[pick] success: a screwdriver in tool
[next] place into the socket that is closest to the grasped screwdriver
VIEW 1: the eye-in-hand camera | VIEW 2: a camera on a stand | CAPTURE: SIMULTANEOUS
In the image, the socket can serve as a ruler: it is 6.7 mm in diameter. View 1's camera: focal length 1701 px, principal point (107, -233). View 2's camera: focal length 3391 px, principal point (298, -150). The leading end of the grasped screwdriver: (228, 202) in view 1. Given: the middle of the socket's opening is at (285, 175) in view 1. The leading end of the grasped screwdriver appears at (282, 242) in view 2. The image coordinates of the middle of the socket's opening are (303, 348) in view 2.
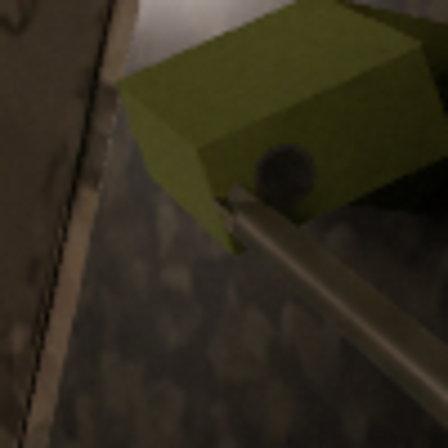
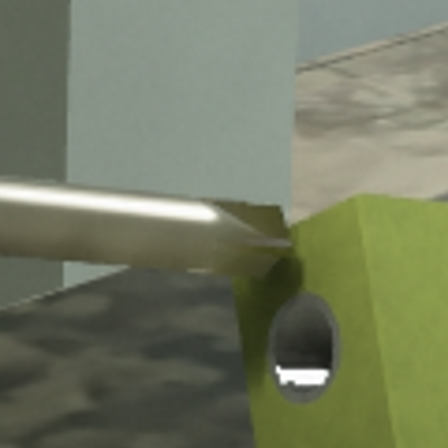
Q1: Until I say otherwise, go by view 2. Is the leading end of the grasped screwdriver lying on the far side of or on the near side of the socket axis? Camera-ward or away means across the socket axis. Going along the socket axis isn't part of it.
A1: far side
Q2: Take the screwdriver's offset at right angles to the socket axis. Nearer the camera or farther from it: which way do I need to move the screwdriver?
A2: Nearer the camera.
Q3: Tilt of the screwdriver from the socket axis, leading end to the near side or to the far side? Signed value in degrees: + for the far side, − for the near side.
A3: 1
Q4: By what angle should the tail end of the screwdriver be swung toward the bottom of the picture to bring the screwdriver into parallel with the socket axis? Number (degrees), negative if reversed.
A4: 0
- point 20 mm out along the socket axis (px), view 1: (348, 223)
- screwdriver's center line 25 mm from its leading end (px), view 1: (304, 265)
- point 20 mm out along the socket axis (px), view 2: (96, 333)
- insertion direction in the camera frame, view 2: [0.75, 0.15, 0.65]
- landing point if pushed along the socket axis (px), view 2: (290, 243)
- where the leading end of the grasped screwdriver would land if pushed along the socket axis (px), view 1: (226, 200)
